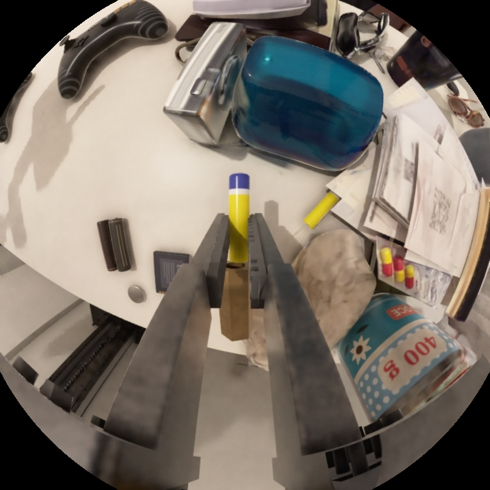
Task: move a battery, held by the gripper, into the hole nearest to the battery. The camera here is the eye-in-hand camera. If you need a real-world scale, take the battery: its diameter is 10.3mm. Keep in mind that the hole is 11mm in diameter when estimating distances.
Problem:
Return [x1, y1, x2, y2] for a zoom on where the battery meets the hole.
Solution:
[180, 180, 300, 300]
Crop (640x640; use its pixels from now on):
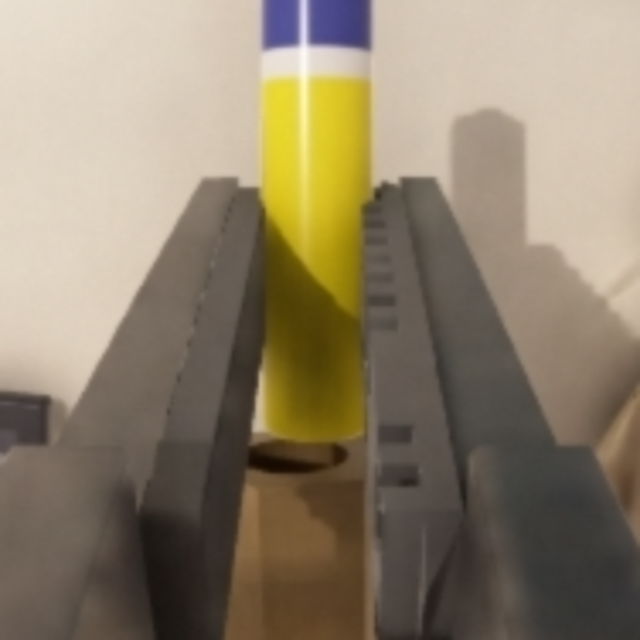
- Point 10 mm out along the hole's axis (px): (290, 356)
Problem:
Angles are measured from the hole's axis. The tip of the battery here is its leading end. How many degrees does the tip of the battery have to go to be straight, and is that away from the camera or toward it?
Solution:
4°, away from the camera
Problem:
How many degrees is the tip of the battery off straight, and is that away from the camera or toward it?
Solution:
4°, toward the camera
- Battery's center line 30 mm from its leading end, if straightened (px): (311, 110)
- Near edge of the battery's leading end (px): (318, 446)
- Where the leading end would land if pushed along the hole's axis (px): (317, 467)
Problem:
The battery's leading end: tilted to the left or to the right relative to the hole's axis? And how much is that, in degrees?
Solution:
Left, 1°
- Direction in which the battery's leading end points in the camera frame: [0.00, 0.99, 0.15]
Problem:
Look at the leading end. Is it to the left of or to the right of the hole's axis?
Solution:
Right
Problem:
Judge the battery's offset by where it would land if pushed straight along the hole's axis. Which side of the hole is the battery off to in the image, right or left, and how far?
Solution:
Right, 2.4 mm
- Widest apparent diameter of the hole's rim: 111 px
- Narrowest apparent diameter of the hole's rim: 36 px
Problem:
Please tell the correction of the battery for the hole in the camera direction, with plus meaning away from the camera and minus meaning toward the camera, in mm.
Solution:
+3.7 mm
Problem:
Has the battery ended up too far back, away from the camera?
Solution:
No
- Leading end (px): (317, 432)
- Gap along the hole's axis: 3.4 mm
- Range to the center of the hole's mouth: 10.0 cm
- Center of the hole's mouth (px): (293, 455)
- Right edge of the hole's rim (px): (349, 453)
